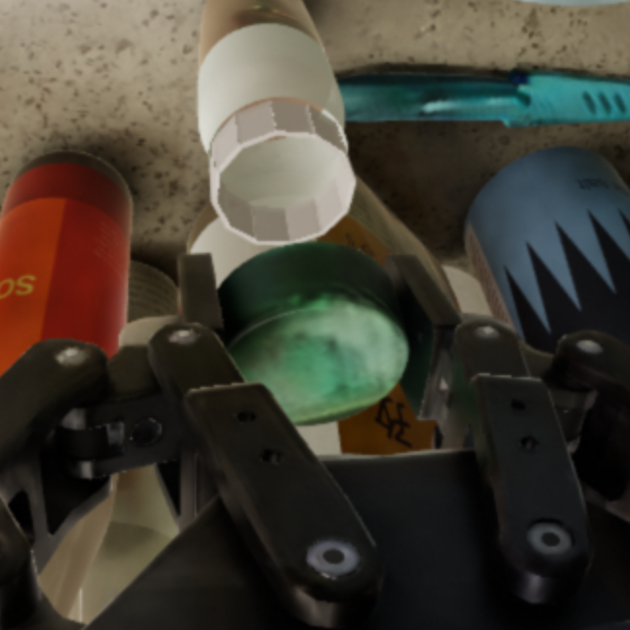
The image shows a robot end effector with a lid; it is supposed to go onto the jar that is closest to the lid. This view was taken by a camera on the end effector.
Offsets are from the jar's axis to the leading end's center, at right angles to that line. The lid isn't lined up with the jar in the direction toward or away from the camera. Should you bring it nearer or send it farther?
Nearer
